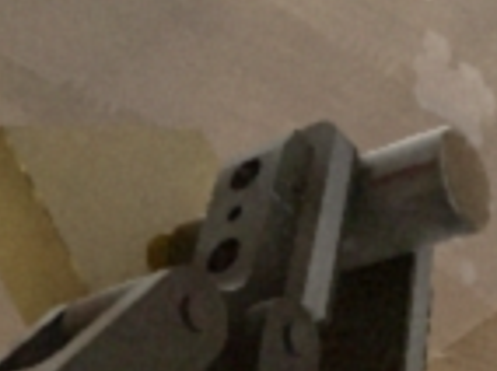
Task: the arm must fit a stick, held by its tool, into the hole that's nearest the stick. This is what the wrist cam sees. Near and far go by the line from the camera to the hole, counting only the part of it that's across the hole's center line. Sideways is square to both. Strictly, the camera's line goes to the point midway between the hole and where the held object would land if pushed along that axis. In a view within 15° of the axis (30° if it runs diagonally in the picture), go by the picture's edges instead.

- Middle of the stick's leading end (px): [196, 265]
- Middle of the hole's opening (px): [183, 275]
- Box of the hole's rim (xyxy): [145, 234, 220, 318]
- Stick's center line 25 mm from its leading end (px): [292, 233]
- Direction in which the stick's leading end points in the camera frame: [-0.74, 0.21, 0.63]
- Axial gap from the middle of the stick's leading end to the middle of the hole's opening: 4.0 mm
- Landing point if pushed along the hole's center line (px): [183, 275]

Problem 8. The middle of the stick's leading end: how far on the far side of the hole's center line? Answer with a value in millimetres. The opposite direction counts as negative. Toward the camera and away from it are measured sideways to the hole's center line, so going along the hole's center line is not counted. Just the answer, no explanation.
-0.3

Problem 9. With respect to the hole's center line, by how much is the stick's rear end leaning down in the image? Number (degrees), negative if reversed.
15

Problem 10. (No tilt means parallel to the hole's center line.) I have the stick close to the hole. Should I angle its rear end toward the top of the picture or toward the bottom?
Top

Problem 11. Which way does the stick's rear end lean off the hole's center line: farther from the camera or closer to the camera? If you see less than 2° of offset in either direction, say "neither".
Closer
